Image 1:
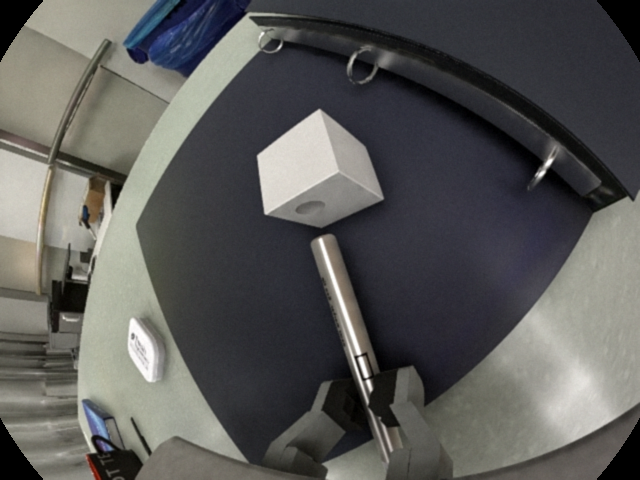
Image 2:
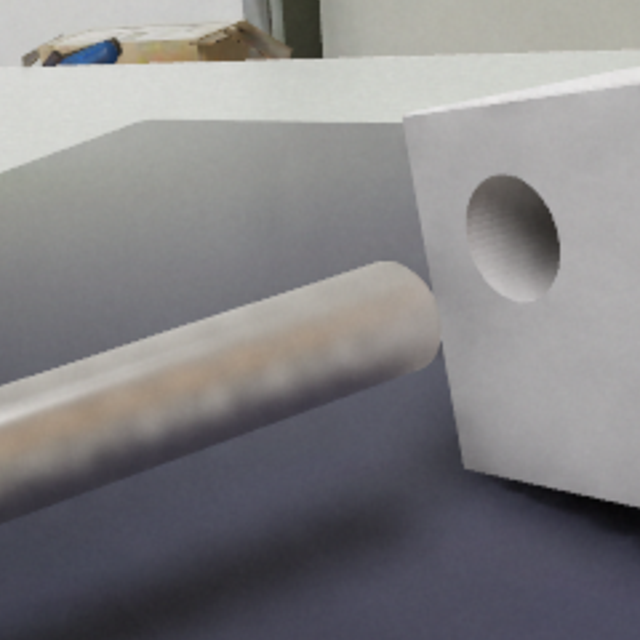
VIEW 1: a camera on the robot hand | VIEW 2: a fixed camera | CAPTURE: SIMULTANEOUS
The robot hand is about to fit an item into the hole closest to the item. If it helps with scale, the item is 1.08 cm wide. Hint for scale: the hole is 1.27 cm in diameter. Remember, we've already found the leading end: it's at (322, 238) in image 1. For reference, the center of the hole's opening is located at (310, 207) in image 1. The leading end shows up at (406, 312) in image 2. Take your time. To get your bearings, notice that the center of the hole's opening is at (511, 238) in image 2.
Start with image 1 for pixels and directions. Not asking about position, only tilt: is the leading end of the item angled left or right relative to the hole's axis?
left
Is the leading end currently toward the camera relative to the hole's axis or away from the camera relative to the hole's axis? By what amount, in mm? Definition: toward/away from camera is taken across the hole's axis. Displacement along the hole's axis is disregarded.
away, 4.3 mm
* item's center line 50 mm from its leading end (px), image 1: (360, 355)
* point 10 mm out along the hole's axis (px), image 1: (315, 230)
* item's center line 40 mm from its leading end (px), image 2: (45, 439)
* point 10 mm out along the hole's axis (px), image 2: (428, 258)
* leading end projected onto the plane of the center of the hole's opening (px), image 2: (513, 284)
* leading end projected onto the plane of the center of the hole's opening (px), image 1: (315, 210)
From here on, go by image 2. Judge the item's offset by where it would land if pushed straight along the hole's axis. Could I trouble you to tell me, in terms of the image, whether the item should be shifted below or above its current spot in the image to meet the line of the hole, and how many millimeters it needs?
Above, 4.5 mm
